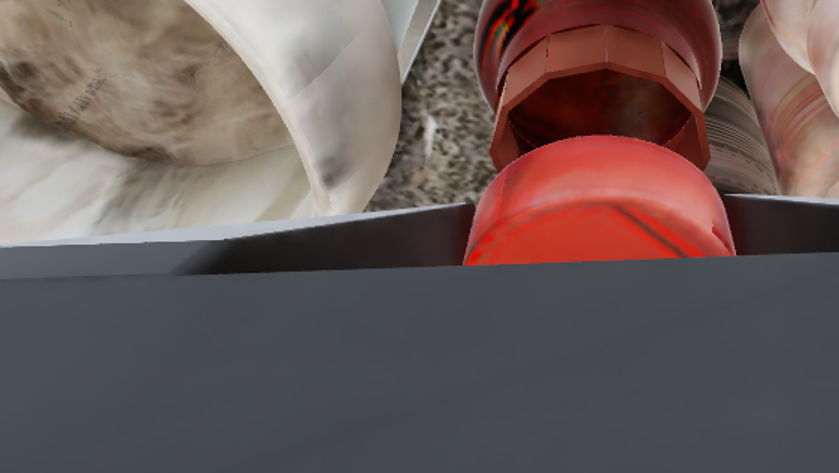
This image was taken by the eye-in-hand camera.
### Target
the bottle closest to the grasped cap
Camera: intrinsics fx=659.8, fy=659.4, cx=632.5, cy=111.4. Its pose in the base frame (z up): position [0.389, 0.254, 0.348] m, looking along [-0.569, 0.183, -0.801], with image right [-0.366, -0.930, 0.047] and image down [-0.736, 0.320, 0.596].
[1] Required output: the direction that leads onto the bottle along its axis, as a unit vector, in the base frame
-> [0.00, 0.00, -1.00]
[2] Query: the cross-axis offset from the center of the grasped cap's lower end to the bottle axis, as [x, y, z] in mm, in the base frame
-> [10.5, -4.6, 0.0]
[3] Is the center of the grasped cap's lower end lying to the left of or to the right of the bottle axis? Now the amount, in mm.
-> left, 0.2 mm
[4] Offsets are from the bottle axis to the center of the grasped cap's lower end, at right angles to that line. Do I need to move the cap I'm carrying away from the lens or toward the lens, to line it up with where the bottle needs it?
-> I need to move it toward the lens.
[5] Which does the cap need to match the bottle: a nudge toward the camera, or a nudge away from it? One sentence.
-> It needs a nudge toward the camera.
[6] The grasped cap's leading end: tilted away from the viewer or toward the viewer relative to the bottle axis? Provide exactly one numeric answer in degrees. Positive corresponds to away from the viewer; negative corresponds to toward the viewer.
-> 3
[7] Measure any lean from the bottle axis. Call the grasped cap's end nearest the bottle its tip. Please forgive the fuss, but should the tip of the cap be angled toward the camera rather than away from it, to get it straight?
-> Yes
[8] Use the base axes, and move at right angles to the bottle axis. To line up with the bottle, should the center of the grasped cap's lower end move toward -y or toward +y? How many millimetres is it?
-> -y, 4.6 mm
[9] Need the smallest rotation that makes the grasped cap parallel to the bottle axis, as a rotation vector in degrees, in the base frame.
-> [-1, -3, 0]
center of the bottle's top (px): x=601, y=155
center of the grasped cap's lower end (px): x=601, y=235
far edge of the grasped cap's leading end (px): x=602, y=319
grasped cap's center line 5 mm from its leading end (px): x=601, y=254
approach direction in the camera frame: [-0.05, -0.60, 0.80]
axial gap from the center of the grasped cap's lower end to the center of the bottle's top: 9.3 mm
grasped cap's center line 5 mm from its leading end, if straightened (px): x=601, y=255
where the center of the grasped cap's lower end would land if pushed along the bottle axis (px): x=600, y=199
